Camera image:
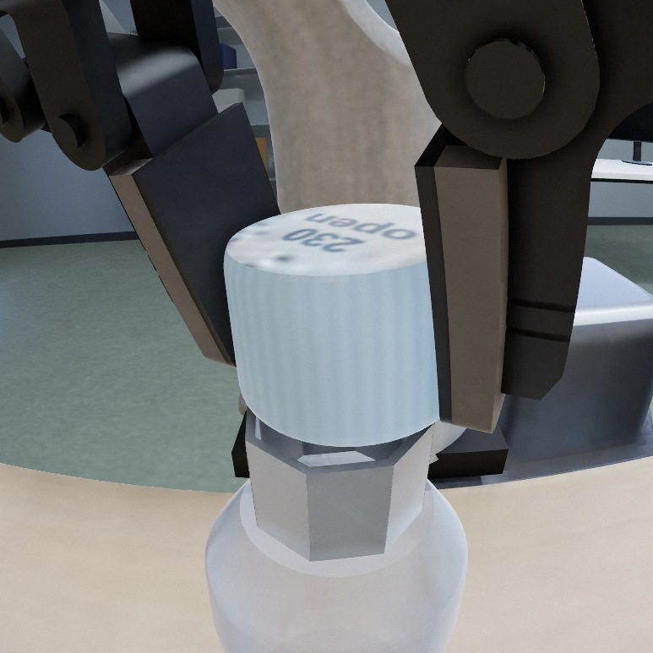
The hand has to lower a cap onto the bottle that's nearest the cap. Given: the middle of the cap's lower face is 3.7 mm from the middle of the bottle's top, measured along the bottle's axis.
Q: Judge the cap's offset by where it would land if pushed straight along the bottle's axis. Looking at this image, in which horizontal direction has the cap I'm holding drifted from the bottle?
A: To the right.

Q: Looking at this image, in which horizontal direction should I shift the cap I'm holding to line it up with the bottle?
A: To the left.

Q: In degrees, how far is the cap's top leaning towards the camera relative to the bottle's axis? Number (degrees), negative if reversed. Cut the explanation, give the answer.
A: 2.6

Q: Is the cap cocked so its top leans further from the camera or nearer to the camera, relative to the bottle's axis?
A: nearer

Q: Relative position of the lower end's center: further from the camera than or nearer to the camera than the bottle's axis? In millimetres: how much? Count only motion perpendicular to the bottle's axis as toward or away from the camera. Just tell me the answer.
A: 4.3 mm further

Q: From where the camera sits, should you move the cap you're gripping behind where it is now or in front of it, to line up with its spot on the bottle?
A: In front

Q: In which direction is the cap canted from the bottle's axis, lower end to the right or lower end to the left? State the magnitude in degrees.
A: 2.6° right

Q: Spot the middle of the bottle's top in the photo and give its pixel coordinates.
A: (337, 410)

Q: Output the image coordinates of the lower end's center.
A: (353, 373)

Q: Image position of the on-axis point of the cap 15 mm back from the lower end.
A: (347, 282)

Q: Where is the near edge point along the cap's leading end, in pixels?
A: (355, 450)

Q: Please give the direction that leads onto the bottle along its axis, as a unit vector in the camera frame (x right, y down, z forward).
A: [0.06, 0.95, 0.31]

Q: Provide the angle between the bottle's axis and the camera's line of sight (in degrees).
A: 54.6

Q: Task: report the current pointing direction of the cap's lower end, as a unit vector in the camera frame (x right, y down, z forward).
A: [0.11, 0.93, 0.34]
